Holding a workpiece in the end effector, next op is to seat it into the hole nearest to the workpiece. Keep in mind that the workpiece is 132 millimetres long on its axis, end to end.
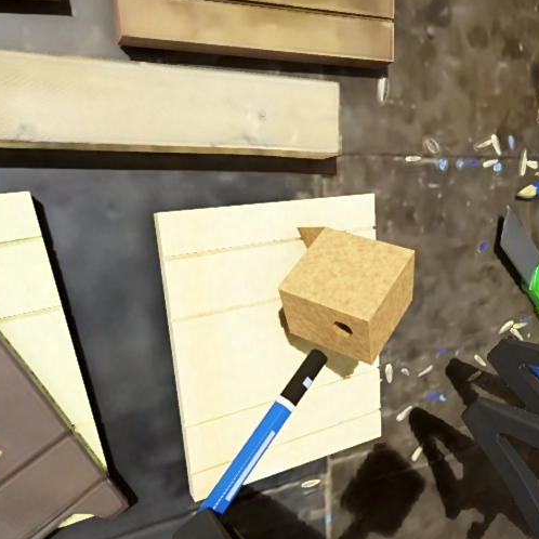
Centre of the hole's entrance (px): (342, 329)
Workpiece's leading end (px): (321, 352)
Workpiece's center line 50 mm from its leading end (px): (242, 465)
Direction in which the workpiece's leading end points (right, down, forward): [0.56, -0.77, 0.31]
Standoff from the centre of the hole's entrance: 12 mm
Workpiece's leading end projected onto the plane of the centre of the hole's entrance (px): (336, 330)

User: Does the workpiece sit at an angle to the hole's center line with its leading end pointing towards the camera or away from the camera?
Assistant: Towards

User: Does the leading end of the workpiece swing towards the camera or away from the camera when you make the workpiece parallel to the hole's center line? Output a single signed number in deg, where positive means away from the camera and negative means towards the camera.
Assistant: 7

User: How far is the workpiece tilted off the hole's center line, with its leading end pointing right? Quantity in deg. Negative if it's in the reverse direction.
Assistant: 0

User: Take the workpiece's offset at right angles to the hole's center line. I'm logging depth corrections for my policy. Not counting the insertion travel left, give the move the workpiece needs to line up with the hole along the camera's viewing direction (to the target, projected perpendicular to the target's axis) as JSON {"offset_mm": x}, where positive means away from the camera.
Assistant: {"offset_mm": -3}
